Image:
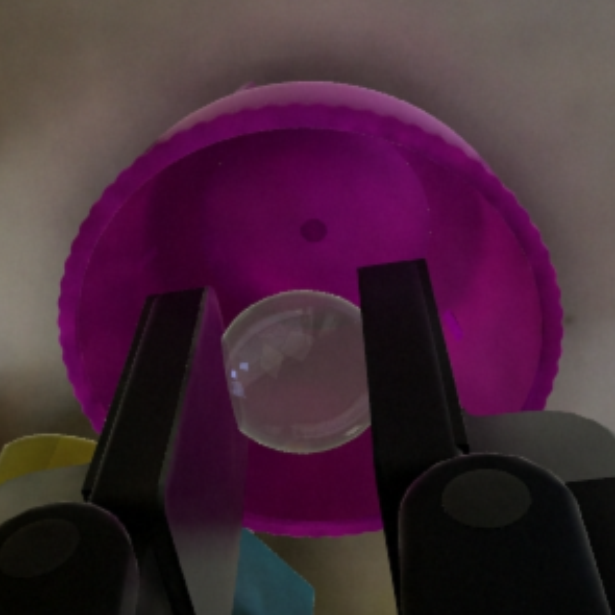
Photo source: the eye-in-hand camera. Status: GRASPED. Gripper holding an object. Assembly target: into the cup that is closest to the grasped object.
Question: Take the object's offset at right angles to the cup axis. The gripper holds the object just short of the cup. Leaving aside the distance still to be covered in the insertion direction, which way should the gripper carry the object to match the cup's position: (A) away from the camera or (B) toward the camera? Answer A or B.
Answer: A
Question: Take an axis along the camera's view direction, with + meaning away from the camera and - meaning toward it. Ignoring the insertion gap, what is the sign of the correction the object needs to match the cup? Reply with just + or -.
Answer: +
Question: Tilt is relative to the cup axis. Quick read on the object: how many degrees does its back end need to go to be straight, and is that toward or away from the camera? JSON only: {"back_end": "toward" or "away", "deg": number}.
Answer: {"back_end": "away", "deg": 7.9}
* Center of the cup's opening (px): (306, 349)
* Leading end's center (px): (303, 363)
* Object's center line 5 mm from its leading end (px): (301, 382)
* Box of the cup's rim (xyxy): [78, 129, 542, 526]
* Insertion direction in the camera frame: [0.06, -0.46, 0.89]
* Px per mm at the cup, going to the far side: 7.2
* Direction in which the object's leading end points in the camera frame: [0.07, -0.33, 0.94]
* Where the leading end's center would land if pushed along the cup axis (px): (304, 343)
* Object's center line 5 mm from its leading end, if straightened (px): (302, 388)
